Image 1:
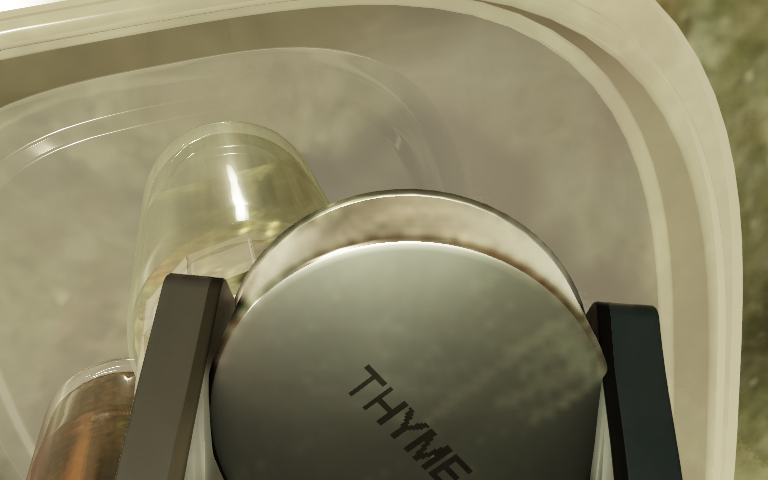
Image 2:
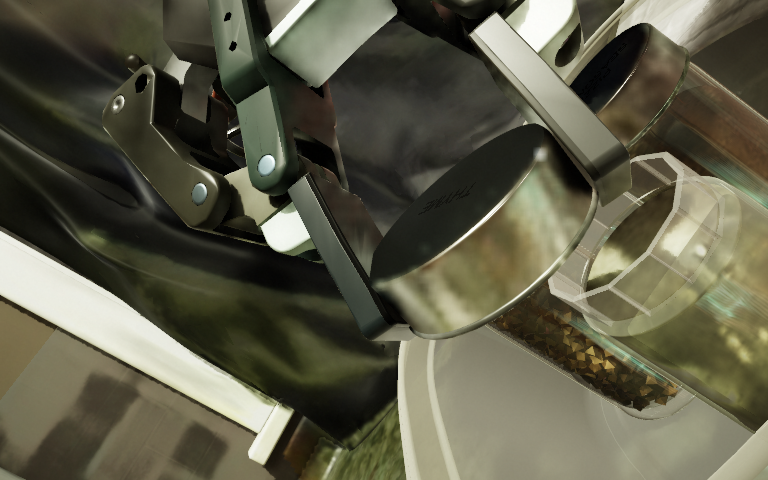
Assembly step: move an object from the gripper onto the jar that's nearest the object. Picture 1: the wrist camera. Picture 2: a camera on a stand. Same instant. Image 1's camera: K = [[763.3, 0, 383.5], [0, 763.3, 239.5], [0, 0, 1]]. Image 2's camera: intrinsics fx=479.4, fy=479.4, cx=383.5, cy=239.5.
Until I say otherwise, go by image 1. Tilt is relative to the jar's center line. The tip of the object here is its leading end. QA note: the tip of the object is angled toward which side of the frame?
Right
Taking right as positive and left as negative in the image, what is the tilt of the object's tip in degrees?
14°
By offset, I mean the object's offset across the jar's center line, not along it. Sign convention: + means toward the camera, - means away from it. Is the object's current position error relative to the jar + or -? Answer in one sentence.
The error is +.
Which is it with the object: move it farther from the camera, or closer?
Move it farther from the camera, 7.7 mm.
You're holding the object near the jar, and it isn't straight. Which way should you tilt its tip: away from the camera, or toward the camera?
toward
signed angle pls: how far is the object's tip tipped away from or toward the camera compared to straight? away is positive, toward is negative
+5°
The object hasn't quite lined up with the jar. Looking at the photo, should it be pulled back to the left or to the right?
It should be pulled back to the left.
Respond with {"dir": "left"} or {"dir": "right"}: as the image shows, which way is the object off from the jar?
{"dir": "right"}
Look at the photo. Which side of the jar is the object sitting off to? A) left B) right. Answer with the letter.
B
